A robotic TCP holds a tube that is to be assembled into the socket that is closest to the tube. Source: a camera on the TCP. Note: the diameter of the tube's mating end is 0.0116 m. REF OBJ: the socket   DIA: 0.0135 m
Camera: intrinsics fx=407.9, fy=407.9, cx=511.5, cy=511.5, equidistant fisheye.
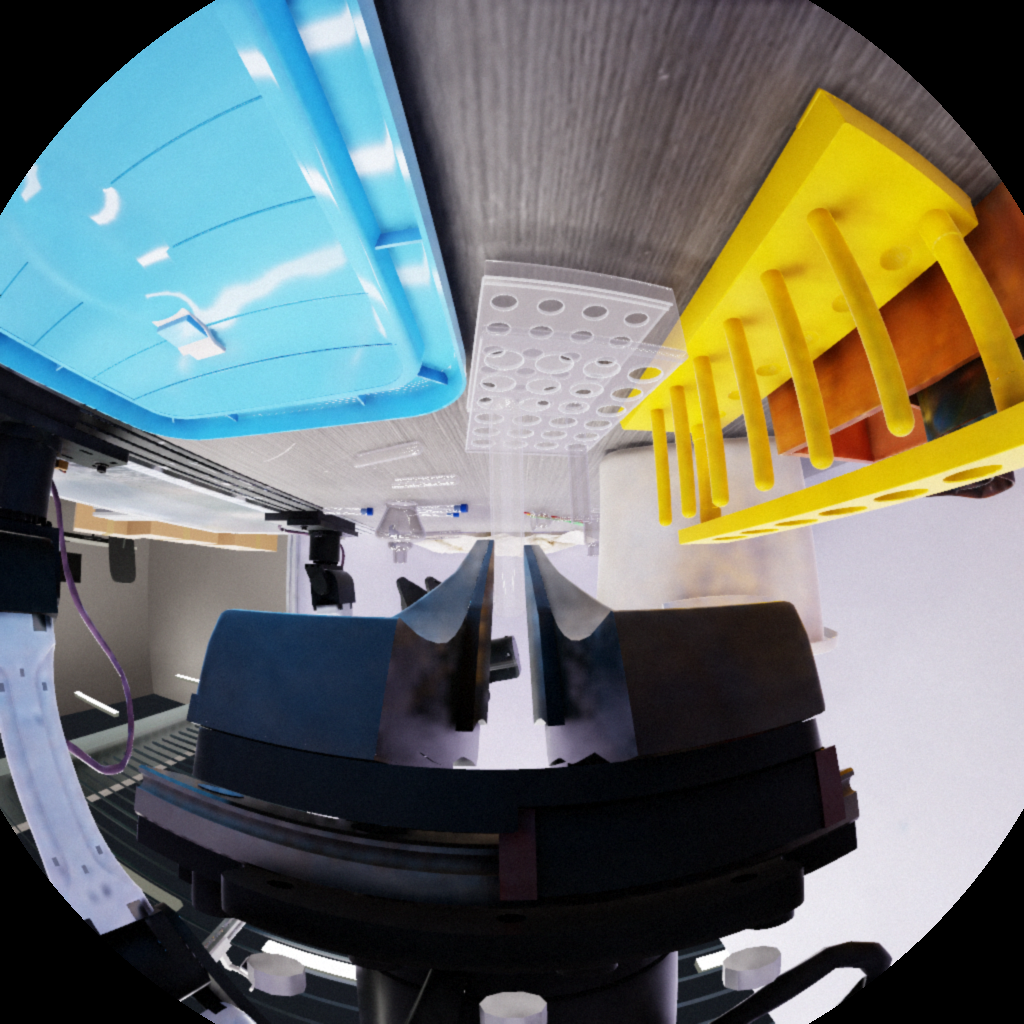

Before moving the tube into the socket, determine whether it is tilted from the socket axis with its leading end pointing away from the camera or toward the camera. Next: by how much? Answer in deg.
toward, 15°

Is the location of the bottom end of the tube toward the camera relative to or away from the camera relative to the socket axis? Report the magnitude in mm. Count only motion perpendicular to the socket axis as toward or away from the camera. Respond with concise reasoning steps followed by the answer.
Leading end at (505, 396), socket at (504, 361)
Gap along the axis ≈ 13.7 mm
Pushed straight in, it lands at (504, 363)
Its miss has a component of 2.3 px away from the camera
Scale that way ≈ 1.36 px/mm
Offset = 2.3 / 1.36 = 1.7 mm
Answer: away, 1.7 mm

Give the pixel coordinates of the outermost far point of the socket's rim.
(504, 370)

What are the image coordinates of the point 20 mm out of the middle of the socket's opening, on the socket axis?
(504, 410)

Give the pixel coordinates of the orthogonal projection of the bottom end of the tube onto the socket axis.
(504, 394)

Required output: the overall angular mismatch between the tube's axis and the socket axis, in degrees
15°
